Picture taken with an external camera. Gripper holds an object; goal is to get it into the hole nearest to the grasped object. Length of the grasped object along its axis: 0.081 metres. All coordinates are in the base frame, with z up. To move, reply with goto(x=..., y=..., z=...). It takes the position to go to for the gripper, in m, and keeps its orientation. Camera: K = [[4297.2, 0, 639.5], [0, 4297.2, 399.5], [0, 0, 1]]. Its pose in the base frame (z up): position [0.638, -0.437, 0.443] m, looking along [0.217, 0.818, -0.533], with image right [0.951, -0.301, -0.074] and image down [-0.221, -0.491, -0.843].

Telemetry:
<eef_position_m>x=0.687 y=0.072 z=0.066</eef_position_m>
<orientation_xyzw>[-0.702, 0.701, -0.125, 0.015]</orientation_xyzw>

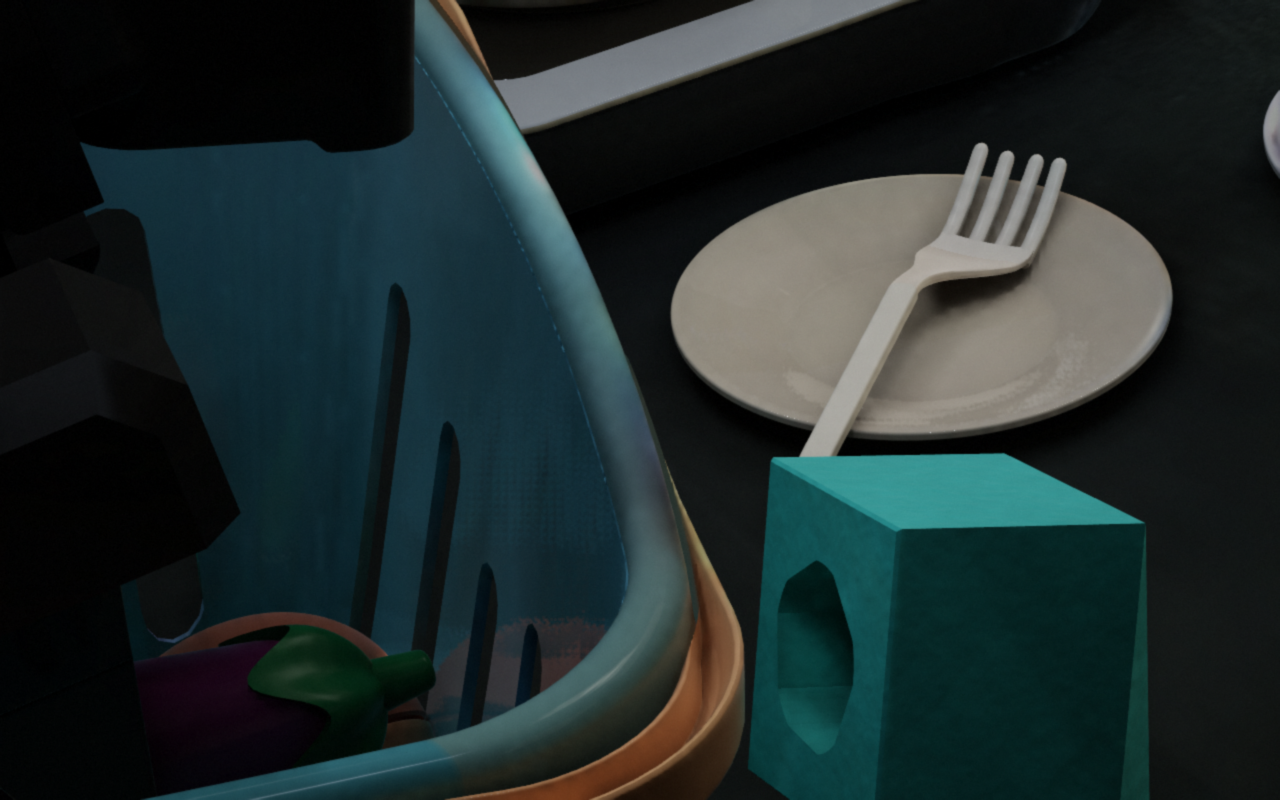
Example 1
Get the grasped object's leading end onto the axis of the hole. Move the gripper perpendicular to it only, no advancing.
goto(x=0.687, y=0.072, z=0.066)
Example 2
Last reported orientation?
[-0.702, 0.701, -0.125, 0.015]
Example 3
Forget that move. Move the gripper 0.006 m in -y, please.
goto(x=0.687, y=0.066, z=0.066)
